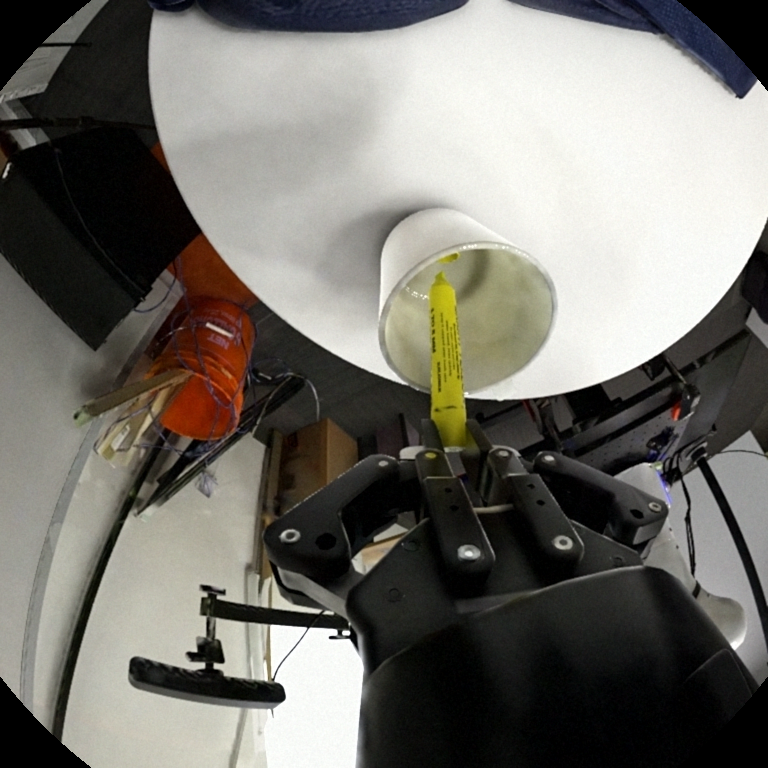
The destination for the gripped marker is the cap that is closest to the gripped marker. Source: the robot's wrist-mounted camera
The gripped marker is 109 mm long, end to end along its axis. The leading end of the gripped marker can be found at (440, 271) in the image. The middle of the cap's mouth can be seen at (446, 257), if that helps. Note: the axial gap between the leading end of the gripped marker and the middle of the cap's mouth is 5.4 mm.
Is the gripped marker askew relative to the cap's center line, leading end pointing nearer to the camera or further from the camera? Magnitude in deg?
14° further
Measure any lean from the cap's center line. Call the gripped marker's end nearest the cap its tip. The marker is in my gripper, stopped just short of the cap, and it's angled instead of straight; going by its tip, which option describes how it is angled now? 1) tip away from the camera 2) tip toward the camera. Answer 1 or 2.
1
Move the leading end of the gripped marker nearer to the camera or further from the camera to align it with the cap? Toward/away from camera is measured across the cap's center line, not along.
nearer
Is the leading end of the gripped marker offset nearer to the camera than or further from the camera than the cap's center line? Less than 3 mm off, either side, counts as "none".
further
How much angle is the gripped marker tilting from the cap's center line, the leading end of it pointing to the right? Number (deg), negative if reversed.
+4
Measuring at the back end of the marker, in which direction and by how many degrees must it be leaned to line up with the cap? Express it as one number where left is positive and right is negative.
-4°
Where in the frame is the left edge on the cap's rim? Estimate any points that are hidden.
(434, 259)
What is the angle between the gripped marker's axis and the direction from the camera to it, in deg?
52
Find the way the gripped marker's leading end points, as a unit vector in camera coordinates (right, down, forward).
[0.02, -0.95, 0.32]
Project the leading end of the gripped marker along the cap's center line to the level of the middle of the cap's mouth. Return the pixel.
(439, 264)
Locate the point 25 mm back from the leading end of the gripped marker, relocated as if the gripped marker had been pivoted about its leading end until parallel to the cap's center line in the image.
(446, 308)
